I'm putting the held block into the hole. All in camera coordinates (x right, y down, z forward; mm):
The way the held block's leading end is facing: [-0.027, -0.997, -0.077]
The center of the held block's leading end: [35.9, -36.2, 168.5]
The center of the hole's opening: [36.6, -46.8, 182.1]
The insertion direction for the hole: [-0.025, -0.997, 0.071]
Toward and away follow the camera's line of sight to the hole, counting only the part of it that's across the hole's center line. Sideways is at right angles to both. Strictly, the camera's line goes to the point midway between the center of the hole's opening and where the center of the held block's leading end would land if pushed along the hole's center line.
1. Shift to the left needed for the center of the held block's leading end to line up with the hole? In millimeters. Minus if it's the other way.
1.8
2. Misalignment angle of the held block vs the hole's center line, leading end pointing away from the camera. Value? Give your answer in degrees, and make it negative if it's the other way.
-8
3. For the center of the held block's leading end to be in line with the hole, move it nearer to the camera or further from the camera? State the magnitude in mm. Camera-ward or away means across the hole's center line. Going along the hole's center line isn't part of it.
Further, 12.7 mm
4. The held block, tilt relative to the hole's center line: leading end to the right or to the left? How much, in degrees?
Right, 2°
